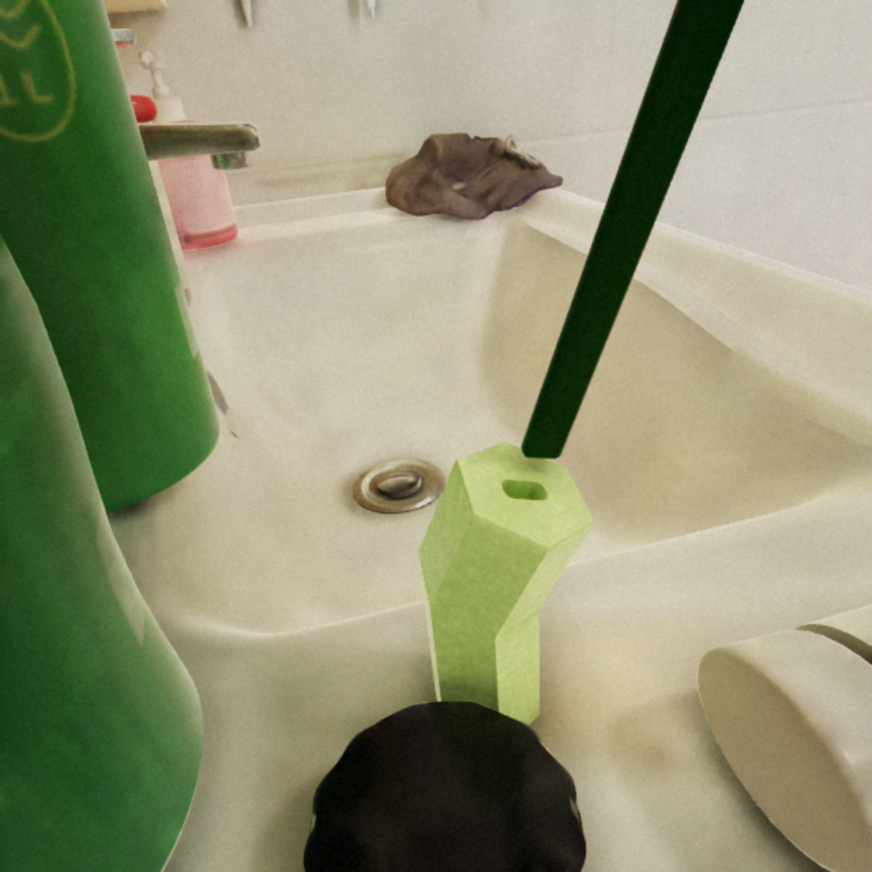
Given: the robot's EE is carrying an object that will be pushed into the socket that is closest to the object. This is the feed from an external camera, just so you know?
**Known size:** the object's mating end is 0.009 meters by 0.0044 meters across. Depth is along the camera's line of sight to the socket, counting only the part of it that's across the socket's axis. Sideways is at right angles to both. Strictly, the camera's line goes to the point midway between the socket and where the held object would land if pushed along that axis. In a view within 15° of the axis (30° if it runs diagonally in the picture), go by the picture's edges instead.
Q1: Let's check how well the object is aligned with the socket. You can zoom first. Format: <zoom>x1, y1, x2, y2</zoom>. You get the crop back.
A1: <zoom>430, 300, 680, 550</zoom>
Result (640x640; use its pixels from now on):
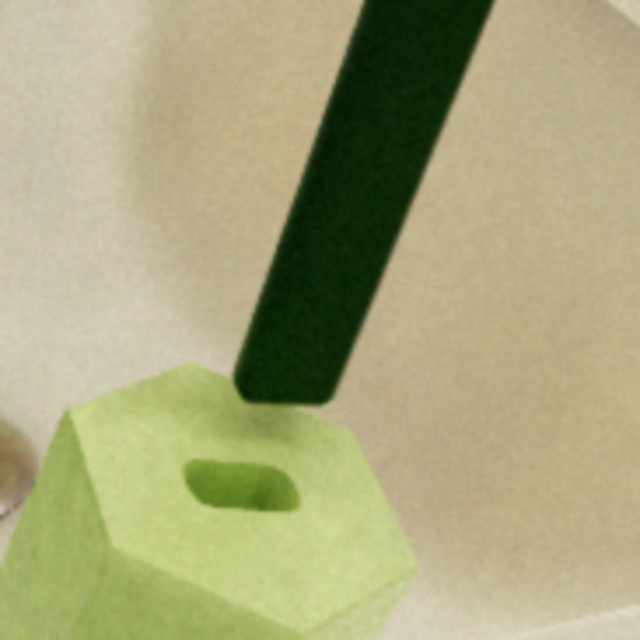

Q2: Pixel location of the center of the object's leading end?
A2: (279, 396)

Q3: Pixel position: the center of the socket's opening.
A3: (241, 485)

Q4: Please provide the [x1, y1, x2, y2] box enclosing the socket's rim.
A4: [183, 459, 300, 512]

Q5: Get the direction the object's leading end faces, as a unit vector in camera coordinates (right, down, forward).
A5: [-0.20, 0.79, 0.58]

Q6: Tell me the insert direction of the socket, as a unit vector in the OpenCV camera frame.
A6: [-0.28, 0.75, 0.60]

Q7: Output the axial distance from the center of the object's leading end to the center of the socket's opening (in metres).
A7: 0.003 m

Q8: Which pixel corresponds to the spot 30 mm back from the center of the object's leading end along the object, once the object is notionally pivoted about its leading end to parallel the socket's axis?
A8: (432, 98)

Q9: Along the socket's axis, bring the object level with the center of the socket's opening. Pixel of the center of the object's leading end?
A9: (264, 424)

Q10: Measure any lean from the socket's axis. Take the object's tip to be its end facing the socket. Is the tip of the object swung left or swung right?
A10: It's swung right.

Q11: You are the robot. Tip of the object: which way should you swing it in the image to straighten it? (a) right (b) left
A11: b

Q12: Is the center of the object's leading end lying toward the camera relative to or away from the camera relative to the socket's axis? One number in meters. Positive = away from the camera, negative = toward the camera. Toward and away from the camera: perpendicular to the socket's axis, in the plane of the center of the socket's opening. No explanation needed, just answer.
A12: 0.009

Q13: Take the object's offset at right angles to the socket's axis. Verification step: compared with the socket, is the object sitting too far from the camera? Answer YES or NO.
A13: YES

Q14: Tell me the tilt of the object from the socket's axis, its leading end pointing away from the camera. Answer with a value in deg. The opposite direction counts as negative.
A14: 0.0
